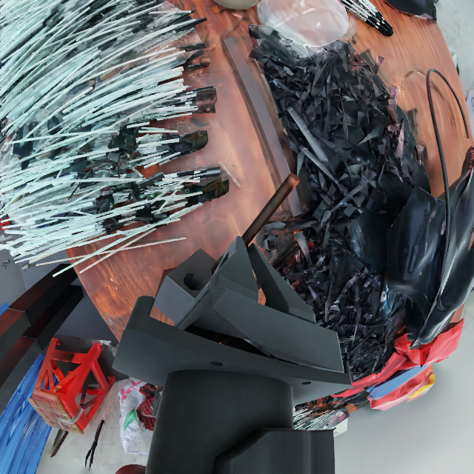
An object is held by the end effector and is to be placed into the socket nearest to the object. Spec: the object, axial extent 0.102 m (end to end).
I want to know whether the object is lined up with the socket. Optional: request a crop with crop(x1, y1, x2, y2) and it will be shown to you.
crop(140, 170, 290, 320)
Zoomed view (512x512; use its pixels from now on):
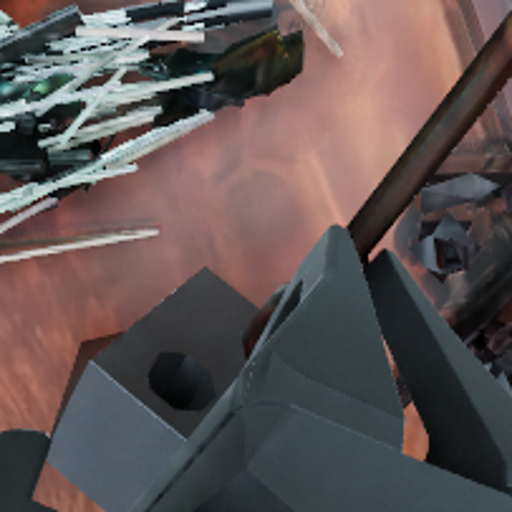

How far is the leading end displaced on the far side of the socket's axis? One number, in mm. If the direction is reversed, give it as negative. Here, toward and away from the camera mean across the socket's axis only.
-3.0

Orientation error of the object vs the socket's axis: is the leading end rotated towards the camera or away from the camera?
Away

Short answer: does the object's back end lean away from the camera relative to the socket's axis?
No
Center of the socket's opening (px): (181, 380)
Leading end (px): (266, 357)
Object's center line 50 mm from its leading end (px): (373, 220)
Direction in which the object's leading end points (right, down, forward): [-0.49, 0.65, 0.58]
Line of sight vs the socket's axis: 45°
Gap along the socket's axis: 26.2 mm
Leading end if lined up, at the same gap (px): (221, 317)
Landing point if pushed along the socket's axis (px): (222, 418)
